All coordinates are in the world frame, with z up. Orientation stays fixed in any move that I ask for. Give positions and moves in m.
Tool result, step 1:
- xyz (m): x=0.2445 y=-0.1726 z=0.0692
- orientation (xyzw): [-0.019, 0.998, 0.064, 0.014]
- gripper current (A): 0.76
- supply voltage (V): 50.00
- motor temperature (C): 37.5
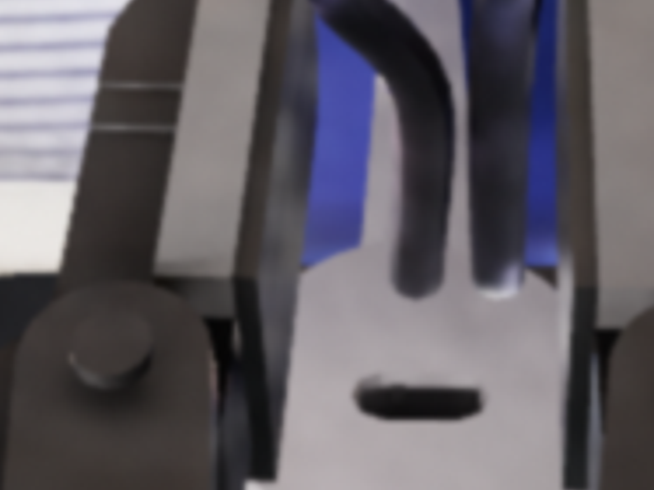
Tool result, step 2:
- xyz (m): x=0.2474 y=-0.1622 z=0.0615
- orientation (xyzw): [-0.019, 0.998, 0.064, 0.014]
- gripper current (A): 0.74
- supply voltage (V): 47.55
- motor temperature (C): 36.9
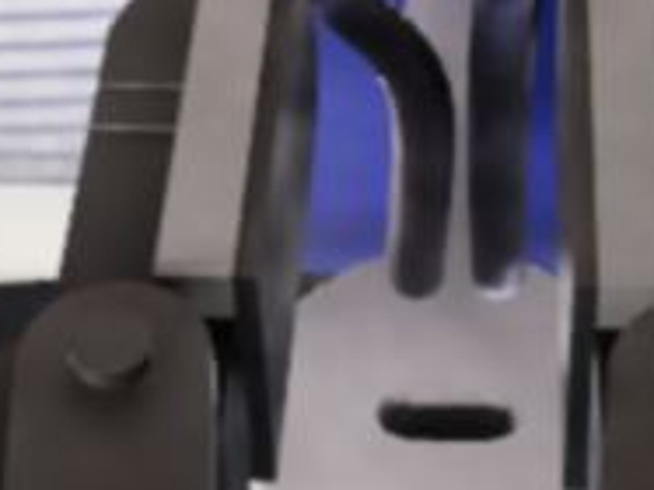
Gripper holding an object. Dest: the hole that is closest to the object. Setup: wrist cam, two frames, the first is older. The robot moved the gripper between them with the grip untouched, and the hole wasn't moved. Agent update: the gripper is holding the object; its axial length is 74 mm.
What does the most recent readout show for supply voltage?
47.55 V
